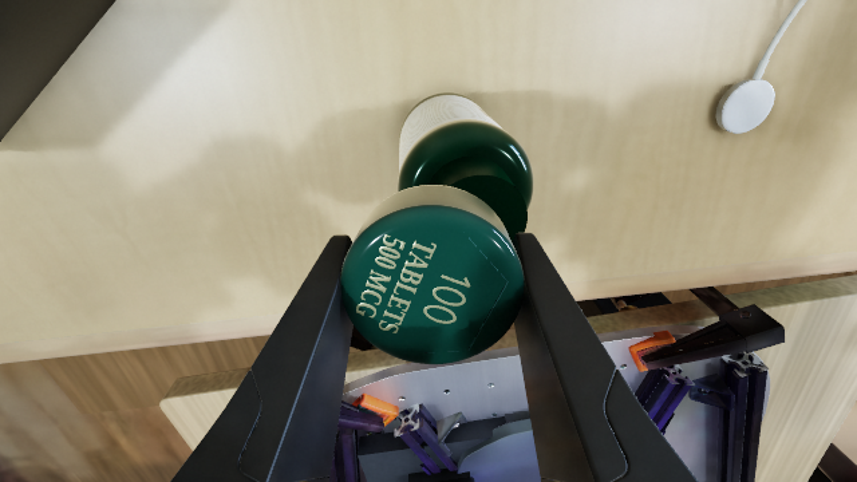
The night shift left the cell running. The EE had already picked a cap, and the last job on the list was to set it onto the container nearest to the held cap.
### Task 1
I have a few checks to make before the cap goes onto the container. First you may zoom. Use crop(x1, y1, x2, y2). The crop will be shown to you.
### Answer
crop(290, 70, 650, 430)
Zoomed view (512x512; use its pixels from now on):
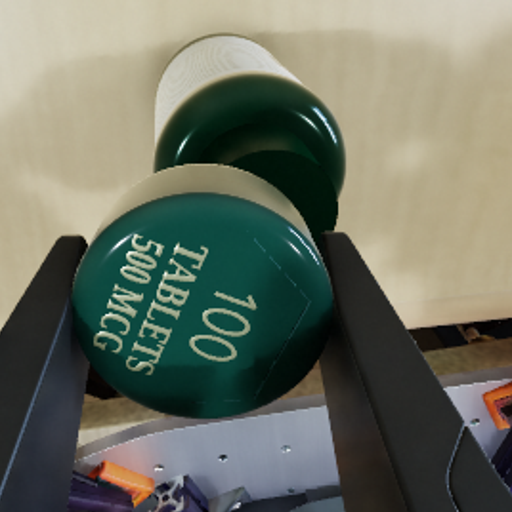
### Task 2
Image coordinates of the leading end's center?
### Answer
[203, 268]
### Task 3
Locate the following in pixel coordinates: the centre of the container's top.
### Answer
[267, 217]
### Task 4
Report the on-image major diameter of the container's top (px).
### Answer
144
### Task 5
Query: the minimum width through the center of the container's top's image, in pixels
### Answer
125
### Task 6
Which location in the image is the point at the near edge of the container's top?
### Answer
[252, 151]
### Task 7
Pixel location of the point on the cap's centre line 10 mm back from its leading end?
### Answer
[202, 296]
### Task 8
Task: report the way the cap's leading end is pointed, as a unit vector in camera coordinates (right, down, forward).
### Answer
[0.03, -0.41, 0.91]
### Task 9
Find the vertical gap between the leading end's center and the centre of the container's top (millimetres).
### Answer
22.1
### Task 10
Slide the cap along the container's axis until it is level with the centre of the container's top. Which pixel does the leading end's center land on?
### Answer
[195, 216]
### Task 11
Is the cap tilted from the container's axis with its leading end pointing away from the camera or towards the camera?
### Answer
Away
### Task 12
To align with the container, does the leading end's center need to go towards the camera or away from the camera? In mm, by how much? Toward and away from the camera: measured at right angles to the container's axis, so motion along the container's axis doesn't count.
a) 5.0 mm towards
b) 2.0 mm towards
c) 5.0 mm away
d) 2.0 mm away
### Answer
c
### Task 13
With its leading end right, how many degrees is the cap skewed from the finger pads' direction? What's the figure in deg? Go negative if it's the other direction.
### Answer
0
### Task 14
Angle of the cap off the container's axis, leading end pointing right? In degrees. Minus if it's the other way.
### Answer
+4
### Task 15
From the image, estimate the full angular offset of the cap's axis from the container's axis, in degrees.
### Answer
6
